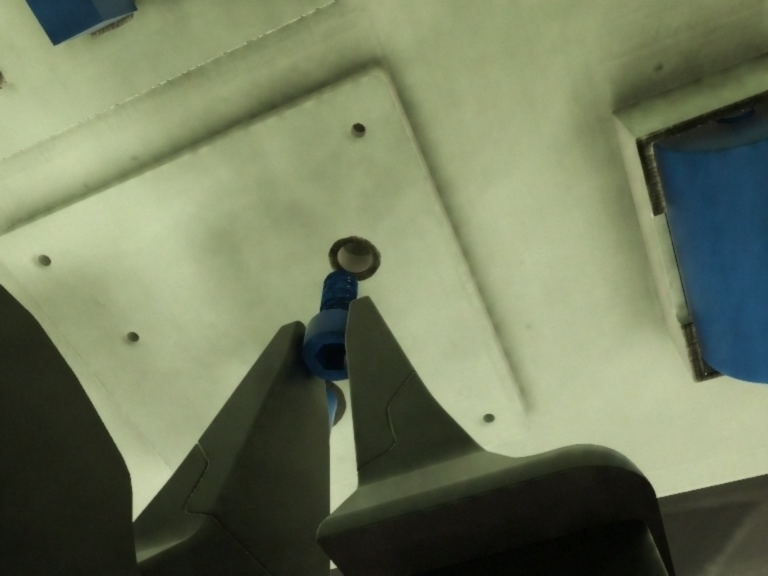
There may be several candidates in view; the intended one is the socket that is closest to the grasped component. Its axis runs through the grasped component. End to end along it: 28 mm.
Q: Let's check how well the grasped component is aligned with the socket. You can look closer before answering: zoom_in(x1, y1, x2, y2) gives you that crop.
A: zoom_in(260, 220, 420, 380)
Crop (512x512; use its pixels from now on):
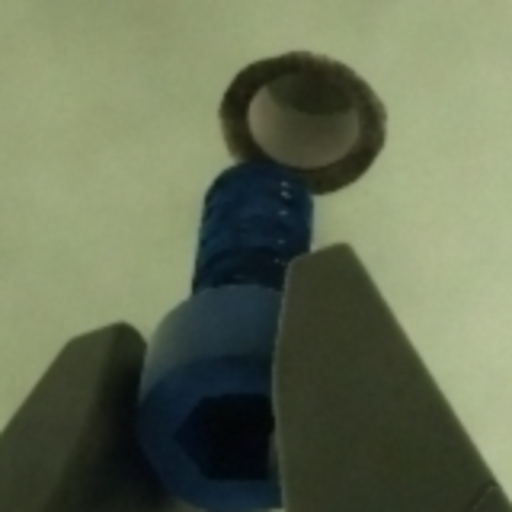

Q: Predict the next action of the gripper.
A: Swing the grasped component's back end 4.4 deg to the left, pivoting on its leading end. Shift the grasped component 0.0018 m to the right. Then slide it straight in.

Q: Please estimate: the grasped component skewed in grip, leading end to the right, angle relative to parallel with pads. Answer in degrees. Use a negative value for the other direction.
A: 0.0
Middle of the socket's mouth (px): (303, 124)
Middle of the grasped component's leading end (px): (259, 204)
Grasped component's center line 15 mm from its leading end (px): (247, 320)
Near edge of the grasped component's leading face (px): (270, 157)
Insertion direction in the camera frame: [0.07, -0.51, 0.86]
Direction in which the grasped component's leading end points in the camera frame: [-0.01, -0.51, 0.86]
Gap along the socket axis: 0.0130 m
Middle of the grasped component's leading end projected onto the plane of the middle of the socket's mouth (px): (280, 120)
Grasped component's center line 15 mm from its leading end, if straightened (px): (229, 319)
